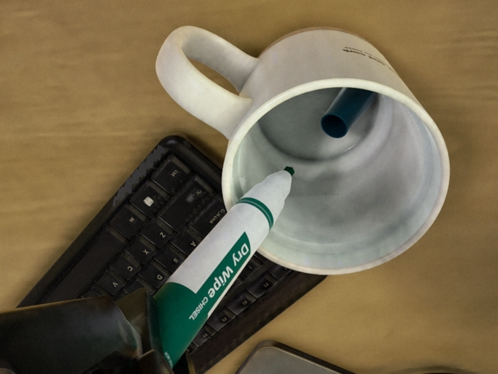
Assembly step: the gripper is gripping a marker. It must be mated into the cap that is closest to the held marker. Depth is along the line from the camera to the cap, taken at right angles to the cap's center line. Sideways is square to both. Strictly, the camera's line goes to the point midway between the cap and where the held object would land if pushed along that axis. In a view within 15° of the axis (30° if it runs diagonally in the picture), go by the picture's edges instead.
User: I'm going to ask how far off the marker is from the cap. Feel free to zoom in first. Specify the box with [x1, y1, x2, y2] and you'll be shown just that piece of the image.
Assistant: [230, 60, 380, 210]
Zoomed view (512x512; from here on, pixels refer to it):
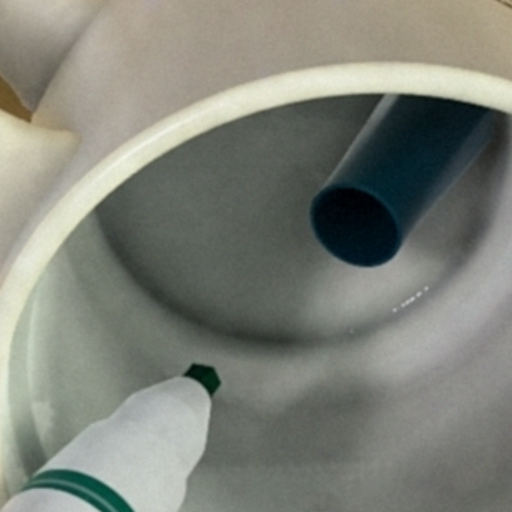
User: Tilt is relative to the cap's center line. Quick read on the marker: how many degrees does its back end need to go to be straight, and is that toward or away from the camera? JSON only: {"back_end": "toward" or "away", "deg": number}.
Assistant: {"back_end": "away", "deg": 8}
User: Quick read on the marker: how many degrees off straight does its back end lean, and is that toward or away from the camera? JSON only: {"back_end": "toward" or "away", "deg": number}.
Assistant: {"back_end": "toward", "deg": 8}
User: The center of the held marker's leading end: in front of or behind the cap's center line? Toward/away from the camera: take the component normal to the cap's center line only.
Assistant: Behind
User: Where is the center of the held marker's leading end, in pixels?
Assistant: [205, 369]
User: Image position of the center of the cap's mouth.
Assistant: [355, 226]
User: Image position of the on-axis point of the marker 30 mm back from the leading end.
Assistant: [105, 494]
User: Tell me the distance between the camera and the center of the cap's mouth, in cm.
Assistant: 24.5 cm
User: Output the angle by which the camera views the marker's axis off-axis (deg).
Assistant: 41°
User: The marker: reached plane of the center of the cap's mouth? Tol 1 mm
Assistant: No
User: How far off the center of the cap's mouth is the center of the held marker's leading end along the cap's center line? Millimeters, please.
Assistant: 34.6 mm
